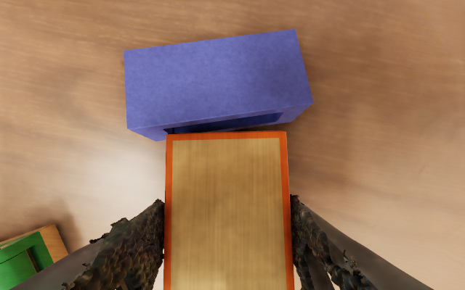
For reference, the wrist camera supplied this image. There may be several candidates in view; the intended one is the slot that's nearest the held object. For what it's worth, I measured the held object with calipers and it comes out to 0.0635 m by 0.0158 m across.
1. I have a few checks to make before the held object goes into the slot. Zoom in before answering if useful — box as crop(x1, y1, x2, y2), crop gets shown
crop(80, 30, 340, 290)
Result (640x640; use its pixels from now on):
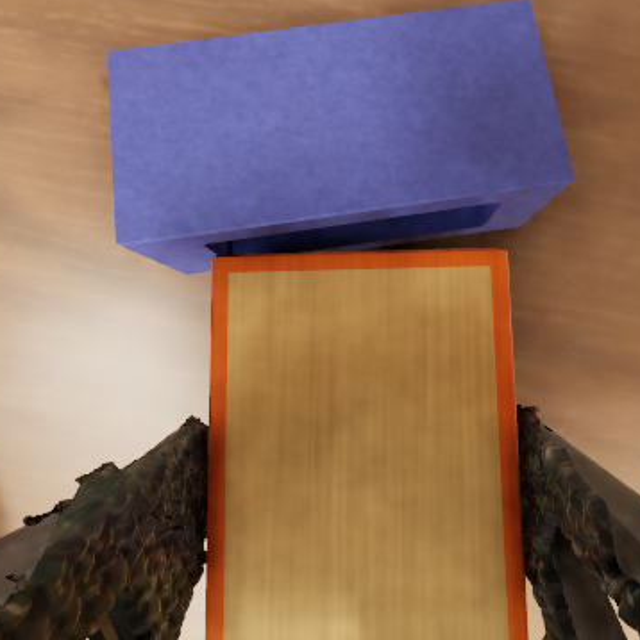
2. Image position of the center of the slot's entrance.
[356, 234]
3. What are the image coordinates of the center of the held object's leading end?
[360, 256]
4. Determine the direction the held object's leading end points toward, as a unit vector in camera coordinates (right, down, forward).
[-0.02, -0.99, 0.10]
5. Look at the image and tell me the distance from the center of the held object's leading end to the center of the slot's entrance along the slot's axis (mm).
5.4
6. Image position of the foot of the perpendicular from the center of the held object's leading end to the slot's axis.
[359, 256]
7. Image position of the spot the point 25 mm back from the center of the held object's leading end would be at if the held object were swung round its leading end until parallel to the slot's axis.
[376, 365]
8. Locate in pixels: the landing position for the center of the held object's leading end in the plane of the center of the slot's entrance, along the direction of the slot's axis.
[357, 234]
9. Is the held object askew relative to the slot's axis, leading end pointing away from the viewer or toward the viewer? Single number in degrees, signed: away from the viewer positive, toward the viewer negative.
-4.2
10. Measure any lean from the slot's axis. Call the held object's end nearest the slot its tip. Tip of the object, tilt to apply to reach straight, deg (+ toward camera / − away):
-4.2°
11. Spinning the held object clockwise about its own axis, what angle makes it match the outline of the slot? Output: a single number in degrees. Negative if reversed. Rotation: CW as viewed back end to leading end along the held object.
2.3
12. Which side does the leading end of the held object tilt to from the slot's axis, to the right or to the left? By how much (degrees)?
7.3 deg right
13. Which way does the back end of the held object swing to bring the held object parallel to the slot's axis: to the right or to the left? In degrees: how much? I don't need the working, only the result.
7.3 deg right
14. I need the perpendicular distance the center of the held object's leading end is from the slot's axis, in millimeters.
0.2
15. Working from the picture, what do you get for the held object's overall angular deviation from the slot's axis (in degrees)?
8.5
